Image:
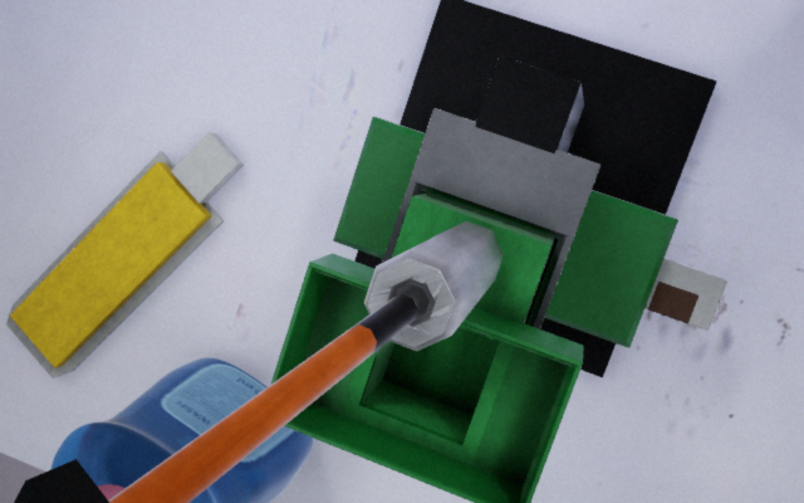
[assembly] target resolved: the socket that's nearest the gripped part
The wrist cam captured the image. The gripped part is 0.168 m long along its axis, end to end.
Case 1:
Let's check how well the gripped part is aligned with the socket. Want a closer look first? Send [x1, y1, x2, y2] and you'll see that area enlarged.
[360, 210, 490, 340]
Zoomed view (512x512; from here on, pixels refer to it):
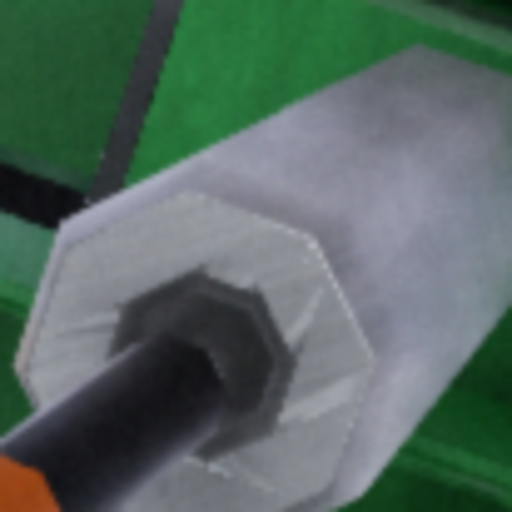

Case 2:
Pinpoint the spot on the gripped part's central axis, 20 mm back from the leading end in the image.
x=58, y=476

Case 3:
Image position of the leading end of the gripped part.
x=188, y=377

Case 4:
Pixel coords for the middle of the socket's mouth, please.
x=198, y=368

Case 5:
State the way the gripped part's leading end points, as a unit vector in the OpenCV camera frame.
[0.38, -0.23, 0.90]

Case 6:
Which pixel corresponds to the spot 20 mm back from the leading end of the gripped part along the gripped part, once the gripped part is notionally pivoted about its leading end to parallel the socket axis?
x=120, y=433

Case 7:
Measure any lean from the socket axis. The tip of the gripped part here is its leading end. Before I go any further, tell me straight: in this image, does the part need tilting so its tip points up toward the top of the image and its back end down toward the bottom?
No

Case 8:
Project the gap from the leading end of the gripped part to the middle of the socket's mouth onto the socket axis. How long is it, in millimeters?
Hard to tell when looking along the axis: roughly 0 to 13 mm. A side view would settle it.

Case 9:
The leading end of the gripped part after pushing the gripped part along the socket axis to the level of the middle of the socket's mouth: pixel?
x=196, y=371

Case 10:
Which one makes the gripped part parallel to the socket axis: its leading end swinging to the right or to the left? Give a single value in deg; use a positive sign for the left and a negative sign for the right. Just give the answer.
10.7

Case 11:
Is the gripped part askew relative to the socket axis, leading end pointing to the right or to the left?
Right

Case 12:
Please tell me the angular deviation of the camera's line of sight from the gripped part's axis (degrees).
27.8°
